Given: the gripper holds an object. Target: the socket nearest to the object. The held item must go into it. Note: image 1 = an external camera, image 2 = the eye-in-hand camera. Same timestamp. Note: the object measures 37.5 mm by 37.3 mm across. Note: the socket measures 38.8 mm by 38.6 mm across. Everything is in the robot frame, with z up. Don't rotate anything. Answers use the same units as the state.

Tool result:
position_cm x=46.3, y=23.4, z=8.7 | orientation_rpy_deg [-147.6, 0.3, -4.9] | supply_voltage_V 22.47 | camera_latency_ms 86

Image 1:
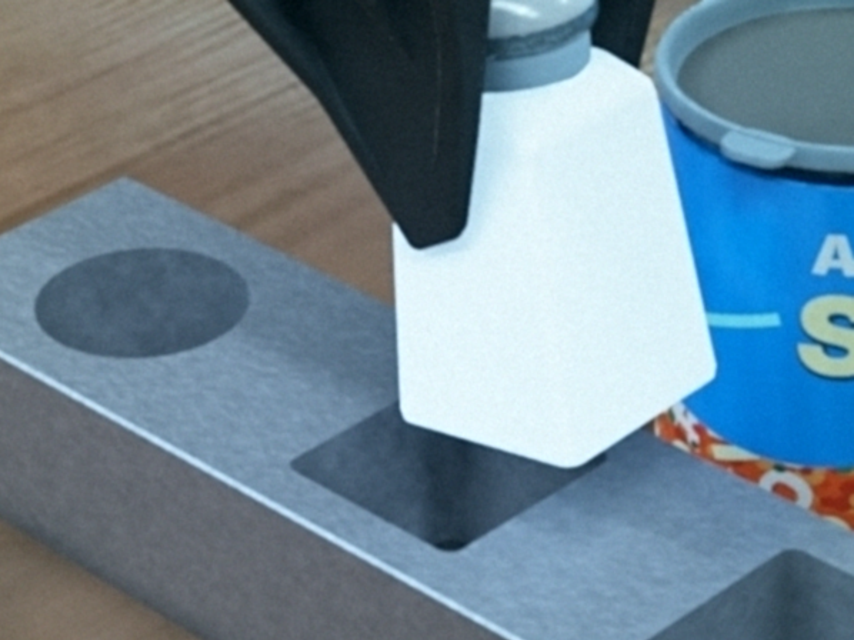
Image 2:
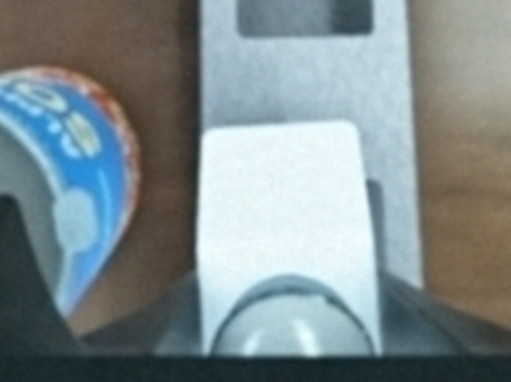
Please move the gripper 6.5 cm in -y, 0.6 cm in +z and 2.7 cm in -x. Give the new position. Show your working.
Now at x=46.3, y=23.4, z=8.7
Move by x=-2.7, y=-6.5, z=0.6
x: 46.3 - 2.7 = 43.6
y: 23.4 - 6.5 = 16.9
z: 8.7 + 0.6 = 9.3
So: x=43.6, y=16.9, z=9.3

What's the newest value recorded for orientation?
[-147.6, 0.3, -4.9]
